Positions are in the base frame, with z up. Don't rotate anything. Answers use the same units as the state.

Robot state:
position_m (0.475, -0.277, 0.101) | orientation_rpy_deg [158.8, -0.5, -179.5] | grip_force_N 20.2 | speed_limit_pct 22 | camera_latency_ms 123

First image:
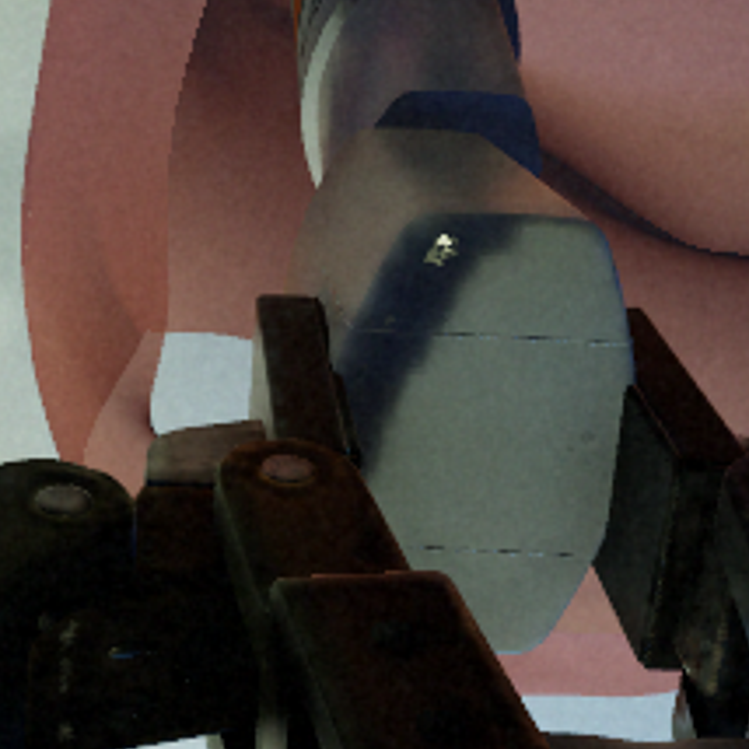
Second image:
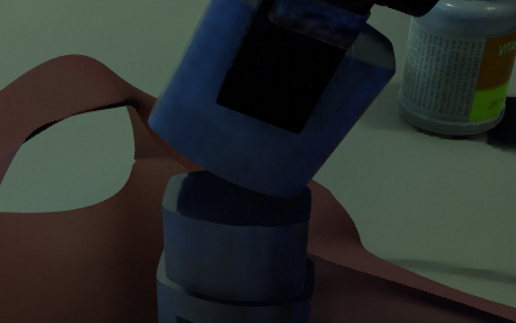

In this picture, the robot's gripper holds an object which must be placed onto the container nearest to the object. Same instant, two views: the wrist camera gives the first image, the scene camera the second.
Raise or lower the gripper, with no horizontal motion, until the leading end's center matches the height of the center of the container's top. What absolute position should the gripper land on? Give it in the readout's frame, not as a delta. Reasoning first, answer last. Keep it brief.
Now at (0.475, -0.277, 0.101)
Move by (0.000, 0.000, -0.013)
x: 0.475 + 0.000 = 0.475
y: -0.277 + 0.000 = -0.277
z: 0.101 - 0.013 = 0.088
=> (0.475, -0.277, 0.088)
